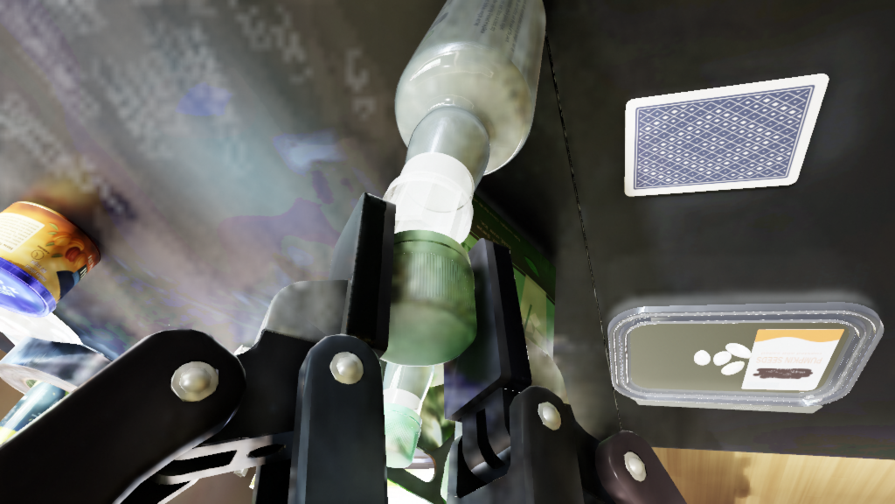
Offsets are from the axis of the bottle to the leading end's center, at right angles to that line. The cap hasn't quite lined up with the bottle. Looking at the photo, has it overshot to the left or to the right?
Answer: It has overshot to the right.
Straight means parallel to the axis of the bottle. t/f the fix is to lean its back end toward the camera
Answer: false
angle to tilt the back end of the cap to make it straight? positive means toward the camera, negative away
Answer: -4°
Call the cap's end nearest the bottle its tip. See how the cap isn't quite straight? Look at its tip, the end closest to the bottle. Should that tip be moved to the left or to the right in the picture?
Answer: Right
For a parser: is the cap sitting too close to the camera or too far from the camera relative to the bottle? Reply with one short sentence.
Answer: It is too far from the camera.
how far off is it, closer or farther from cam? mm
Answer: farther, 1 mm
